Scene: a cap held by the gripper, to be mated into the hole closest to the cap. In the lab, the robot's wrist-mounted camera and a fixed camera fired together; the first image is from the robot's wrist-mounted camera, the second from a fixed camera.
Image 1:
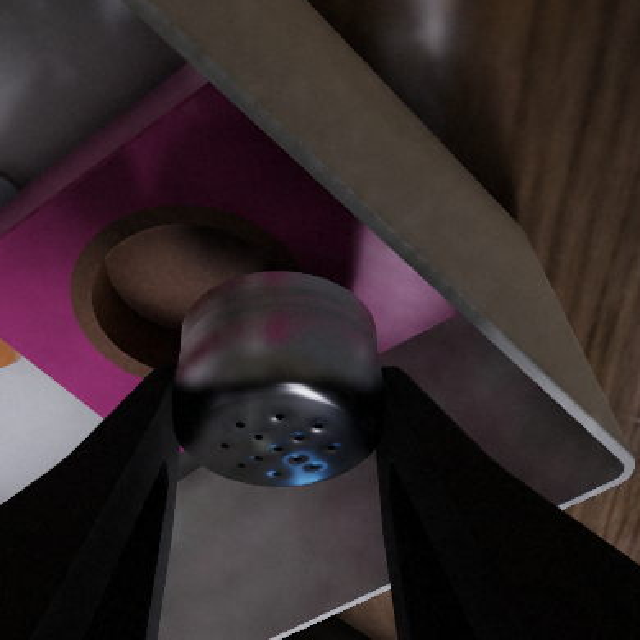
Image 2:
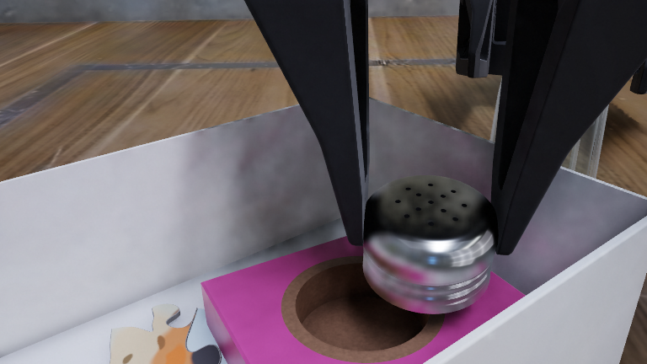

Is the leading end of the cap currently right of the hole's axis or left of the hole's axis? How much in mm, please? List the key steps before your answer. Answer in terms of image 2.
Leading end at [425, 266], hole at [362, 302]
Gap along the axis ≈ 11.5 mm
Pushed straight in, it lands at [422, 300]
Its miss has a component of 60.4 px right
Scale that way ≈ 3.65 px/mm
Offset = 60.4 / 3.65 = 16.5 mm
Final answer: 16.5 mm right

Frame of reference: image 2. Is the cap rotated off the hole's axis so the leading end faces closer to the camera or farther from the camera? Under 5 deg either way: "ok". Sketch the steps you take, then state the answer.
Leading end at [425, 266]
20 mm back along its center line: [430, 206]
If it were straight, that would be at [430, 201]
The difference has a component of 5.2 px closer to the camera
At about 1.96 px/mm, that's 5.2 / 1.96 = 2.7 mm
Its rear end leans asin(2.7 / 20) = 8° that way, so its leading end points farther from the camera
Final answer: farther

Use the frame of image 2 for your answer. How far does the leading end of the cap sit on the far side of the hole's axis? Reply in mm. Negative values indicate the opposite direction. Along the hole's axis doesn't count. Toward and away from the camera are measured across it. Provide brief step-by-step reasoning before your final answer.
Image 2: leading end at [425, 266], hole at [362, 302]
Image 1: leading end at [278, 338], hole at [190, 306]
Let g be the gap along the axis, d the offset away from image 2's camera, and s the offset to the right in image 2
s ≈ 16.5 mm
In image 2 it looks 9.8 mm out along the axis: 0.77 g + 0.63 d - 0.04 s = 9.8
In image 1 it looks 3.3 mm out along the axis: 0.65 g - 0.74 d - 0.14 s = 3.3
Solving: g = 11.5 mm, d = 2.5 mm
Final answer: 2.5
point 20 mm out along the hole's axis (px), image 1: [178, 384]
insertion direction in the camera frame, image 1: [0.02, -0.58, 0.81]
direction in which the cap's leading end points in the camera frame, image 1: [0.02, -0.68, 0.73]
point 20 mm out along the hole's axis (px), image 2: [363, 241]
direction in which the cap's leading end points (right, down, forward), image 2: [0.04, 0.82, 0.56]
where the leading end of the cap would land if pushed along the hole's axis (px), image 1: [278, 296]
